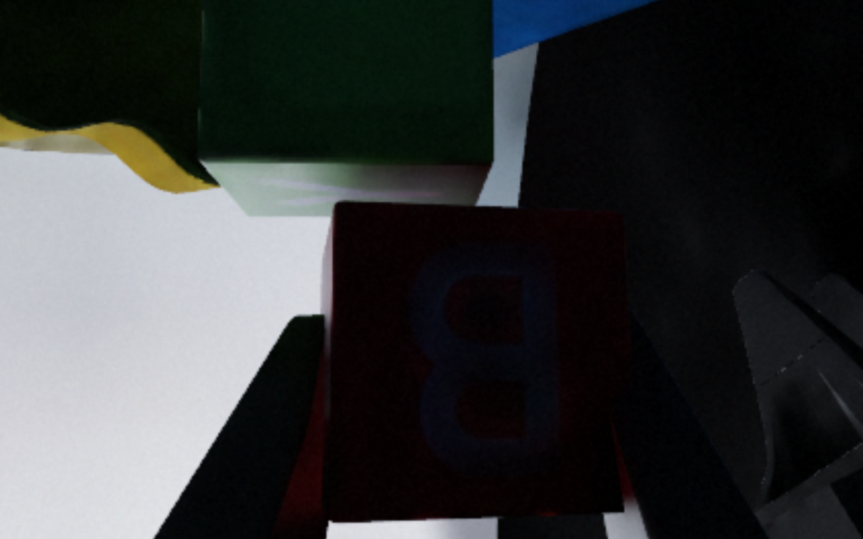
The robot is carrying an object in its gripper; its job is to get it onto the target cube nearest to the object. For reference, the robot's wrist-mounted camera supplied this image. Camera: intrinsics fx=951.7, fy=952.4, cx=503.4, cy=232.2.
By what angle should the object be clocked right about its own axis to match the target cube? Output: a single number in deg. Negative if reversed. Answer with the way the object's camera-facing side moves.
-7

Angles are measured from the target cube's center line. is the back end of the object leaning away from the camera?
no

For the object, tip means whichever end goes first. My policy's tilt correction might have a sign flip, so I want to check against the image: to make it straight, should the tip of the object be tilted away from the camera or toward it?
The tip should be tilted toward the camera.

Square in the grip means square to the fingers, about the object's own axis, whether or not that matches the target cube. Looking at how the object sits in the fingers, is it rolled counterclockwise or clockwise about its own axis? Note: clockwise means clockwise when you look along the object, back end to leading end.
Clockwise

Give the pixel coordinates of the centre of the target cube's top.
(354, 194)

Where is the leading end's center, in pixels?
(458, 234)

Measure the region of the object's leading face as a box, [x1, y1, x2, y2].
[321, 197, 626, 261]

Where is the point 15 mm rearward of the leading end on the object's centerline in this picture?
(459, 368)

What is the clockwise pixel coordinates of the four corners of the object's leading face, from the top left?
(333, 197), (626, 209), (548, 261), (321, 255)

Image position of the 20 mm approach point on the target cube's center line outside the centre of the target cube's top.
(351, 372)

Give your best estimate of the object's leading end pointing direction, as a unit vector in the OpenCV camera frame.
[-0.02, -0.98, 0.21]

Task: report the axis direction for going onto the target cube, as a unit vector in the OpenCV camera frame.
[-0.01, -0.99, 0.17]

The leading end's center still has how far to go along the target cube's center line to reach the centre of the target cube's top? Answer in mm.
4.7 mm

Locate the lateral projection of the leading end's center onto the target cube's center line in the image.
(353, 235)

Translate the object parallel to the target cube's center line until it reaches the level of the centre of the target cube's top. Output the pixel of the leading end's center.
(458, 194)

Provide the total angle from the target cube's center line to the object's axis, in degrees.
2
